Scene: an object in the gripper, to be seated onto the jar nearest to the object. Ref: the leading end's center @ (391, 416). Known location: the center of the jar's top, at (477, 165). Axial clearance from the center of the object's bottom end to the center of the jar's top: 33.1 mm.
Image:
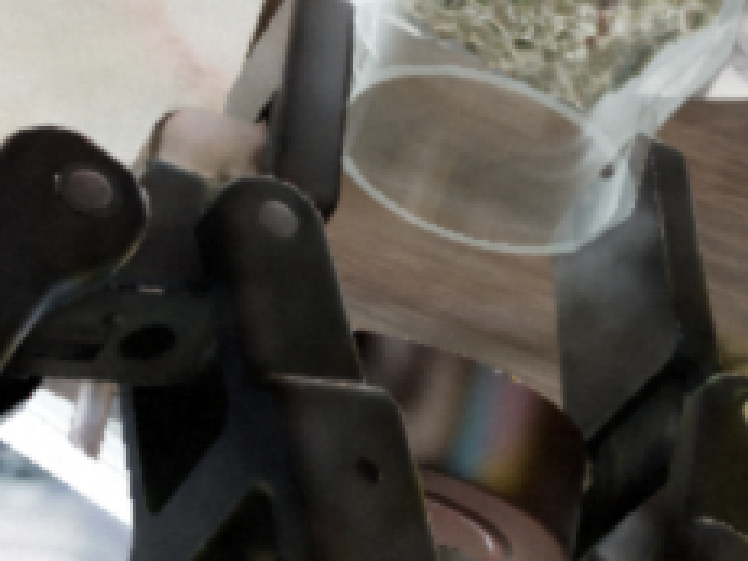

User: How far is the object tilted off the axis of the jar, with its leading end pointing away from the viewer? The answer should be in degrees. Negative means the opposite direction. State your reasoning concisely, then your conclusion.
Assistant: If it were straight, the object would be seen about 67° from end-on
It's seen about 69° from end-on
Its tail end leans 69 - 67 = 2° away from the viewer, so its leading end points toward the viewer
So: -2

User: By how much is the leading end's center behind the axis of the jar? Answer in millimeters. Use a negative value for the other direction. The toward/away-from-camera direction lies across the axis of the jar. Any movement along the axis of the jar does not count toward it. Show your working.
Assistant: Leading end at (391, 416), jar at (477, 165)
Gap along the axis ≈ 33.1 mm
Pushed straight on, it lands at (471, 175)
Its miss has a component of 11.4 px away from the viewer
Scale that way ≈ 4.37 px/mm
Offset = 11.4 / 4.37 = 2.6 mm
So: +2.6

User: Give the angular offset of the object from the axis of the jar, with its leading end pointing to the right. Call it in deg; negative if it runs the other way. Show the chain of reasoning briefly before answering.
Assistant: Leading end at (391, 416)
10 mm back along its center line: (371, 502)
If it were straight, that would be at (364, 498)
The difference has a component of 7.6 px to the right
At about 9.31 px/mm, that's 7.6 / 9.31 = 0.8 mm
Its tail end leans asin(0.8 / 10) = 5° that way, so its leading end points to the left
So: -5
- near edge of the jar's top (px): (506, 76)
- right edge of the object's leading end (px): (584, 467)
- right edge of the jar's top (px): (631, 216)
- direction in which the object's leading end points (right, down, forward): [0.23, -0.82, 0.52]
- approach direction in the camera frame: [0.31, -0.78, 0.54]
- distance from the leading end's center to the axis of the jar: 2.6 mm
